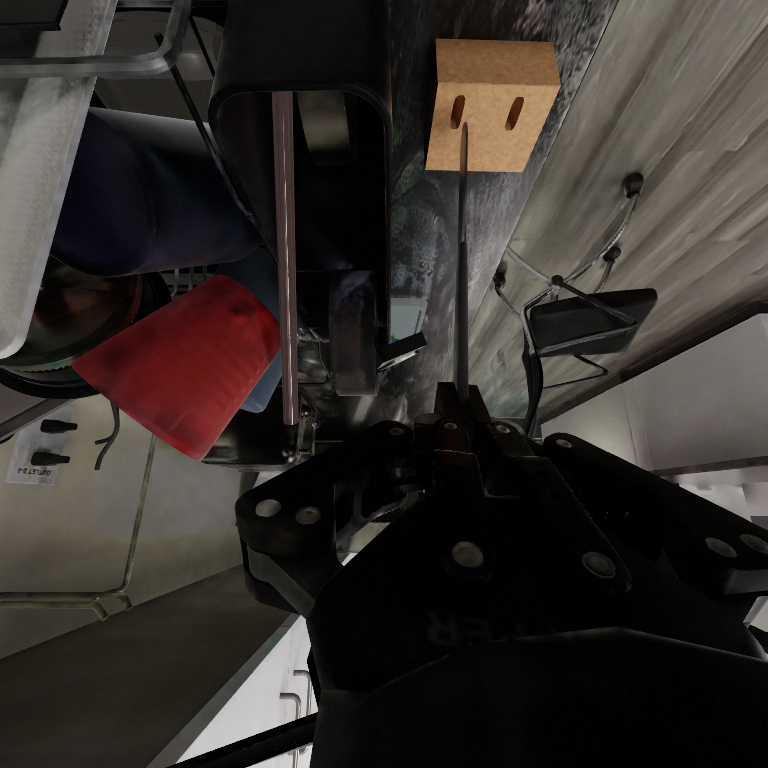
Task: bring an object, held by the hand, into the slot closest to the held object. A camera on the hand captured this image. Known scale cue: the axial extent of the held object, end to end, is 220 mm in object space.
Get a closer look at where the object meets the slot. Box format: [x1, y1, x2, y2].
[380, 80, 530, 230]
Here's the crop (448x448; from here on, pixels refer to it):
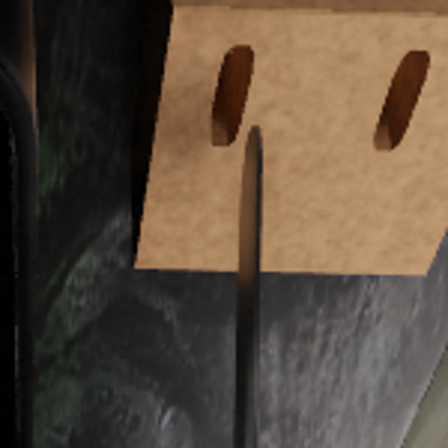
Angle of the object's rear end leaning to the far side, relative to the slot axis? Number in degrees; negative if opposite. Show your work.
Leading end at (251, 141)
50 mm back along its center line: (249, 299)
If it were straight, that would be at (265, 329)
The difference has a component of 30.6 px to the near side
At about 3.97 px/mm, that's 30.6 / 3.97 = 7.7 mm
Its rear end leans asin(7.7 / 50) = 9° that way, so its leading end points to the far side
So: -9
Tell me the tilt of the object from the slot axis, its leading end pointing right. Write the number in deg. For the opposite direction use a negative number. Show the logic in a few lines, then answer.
Leading end at (251, 141)
50 mm back along its center line: (249, 299)
If it were straight, that would be at (265, 329)
The difference has a component of 14.4 px left
At about 5.31 px/mm, that's 14.4 / 5.31 = 2.7 mm
Its rear end leans asin(2.7 / 50) = 3° that way, so its leading end points right
So: 3
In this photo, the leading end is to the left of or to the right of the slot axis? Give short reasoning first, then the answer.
Leading end at (251, 141), slot at (230, 98)
Gap along the axis ≈ 11.0 mm
Pushed straight in, it lands at (248, 103)
Its miss has a component of 17.5 px right
Scale that way ≈ 4.87 px/mm
Offset = 17.5 / 4.87 = 3.6 mm
So: Right
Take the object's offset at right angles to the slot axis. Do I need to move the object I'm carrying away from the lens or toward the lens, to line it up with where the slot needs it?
I need to move it toward the lens.
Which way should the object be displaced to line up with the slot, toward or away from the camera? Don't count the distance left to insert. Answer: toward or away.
toward
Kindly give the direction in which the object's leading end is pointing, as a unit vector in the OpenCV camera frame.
[0.10, -0.90, 0.43]
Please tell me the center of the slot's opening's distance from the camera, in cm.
30.2 cm
